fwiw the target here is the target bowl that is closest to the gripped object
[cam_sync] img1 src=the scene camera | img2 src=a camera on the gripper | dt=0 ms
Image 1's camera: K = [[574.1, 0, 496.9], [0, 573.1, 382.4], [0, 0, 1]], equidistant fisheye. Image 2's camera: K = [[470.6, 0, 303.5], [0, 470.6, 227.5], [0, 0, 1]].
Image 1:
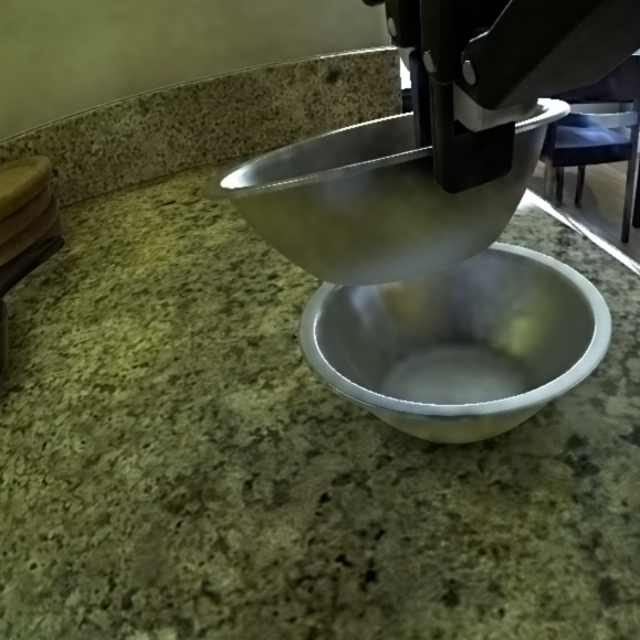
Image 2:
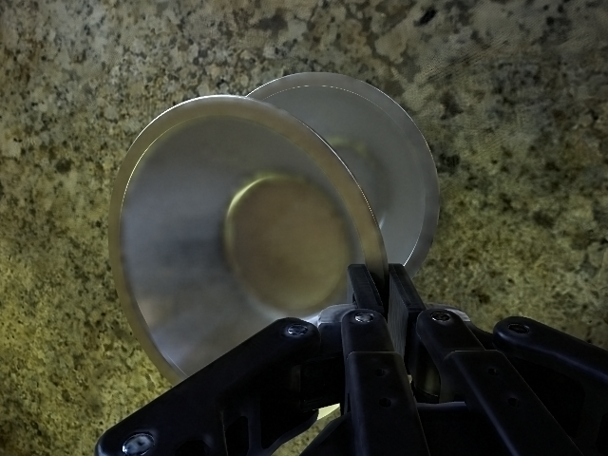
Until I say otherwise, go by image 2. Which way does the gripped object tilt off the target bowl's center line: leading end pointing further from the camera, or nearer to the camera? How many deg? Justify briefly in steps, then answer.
If it were straight, the gripped object would be seen about 22° from end-on
It's seen about 34° from end-on
Its tail end leans 34 - 22 = 12° further from the camera, so its leading end points nearer to the camera
Answer: 12° nearer

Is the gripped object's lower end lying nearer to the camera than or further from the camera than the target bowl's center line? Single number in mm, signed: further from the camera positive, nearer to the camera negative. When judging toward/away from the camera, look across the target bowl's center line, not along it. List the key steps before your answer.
Image 2: leading end at (285, 245), target bowl at (309, 201)
Image 1: leading end at (407, 249), target bowl at (454, 308)
Let g be the gap along the axis, d the offset away from image 2's camera, and s the offset downward in image 2
s ≈ 17.6 mm
In image 2 it looks 17.0 mm out along the axis: 0.3 g + 0.95 d - 0.11 s = 17.0
In image 1 it looks 24.5 mm out along the axis: 0.84 g + 0.34 d - 0.42 s = 24.5
Solving: g = 34.3 mm, d = 9.1 mm
Answer: 9.1

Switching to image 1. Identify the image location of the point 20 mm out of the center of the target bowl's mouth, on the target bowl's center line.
(453, 269)

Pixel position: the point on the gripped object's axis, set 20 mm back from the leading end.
(397, 202)

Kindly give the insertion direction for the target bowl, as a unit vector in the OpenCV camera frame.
[-0.02, 0.76, 0.65]

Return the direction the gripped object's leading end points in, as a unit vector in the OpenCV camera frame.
[0.15, 0.83, 0.54]

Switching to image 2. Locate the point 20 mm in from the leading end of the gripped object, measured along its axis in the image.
(262, 255)

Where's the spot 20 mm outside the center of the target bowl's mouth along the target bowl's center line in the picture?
(298, 204)

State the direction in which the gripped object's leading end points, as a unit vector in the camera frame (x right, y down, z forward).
[0.48, -0.19, 0.85]

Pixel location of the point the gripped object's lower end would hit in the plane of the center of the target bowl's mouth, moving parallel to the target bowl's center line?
(305, 236)

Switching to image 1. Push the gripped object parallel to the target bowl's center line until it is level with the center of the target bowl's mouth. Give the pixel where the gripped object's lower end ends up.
(412, 319)

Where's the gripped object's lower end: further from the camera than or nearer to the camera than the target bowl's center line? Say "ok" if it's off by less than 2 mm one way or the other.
Nearer

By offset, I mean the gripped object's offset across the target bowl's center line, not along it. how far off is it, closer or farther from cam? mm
closer, 7.1 mm
